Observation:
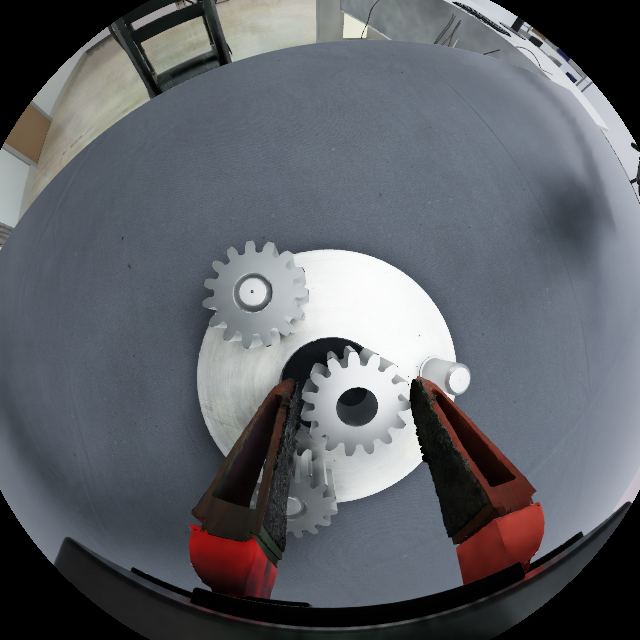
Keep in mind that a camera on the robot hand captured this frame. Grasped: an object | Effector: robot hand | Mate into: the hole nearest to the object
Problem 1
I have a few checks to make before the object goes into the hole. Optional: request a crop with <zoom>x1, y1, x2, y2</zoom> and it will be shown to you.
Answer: <zoom>210, 270, 460, 520</zoom>
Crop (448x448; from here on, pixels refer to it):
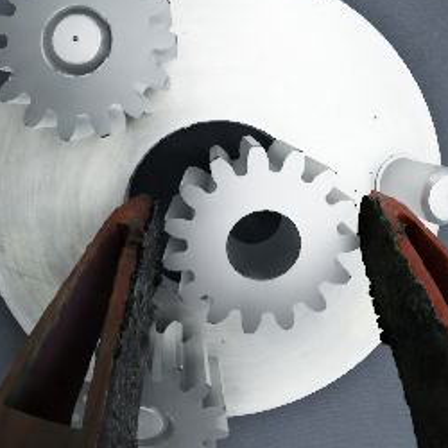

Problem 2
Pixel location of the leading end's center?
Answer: (252, 216)

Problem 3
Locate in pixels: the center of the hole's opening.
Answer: (218, 215)

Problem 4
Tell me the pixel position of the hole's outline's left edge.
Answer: (123, 215)

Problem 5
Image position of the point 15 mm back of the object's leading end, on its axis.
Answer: (258, 232)

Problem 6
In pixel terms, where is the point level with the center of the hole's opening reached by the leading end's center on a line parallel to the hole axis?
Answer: (250, 212)

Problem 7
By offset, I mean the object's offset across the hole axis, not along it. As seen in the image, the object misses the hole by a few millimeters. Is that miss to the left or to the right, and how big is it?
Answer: To the right, 8.5 mm

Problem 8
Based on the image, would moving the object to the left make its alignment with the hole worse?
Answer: No

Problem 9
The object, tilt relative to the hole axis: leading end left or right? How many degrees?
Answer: 4° right

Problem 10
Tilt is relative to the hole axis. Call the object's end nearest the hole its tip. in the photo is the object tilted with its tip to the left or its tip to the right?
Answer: right
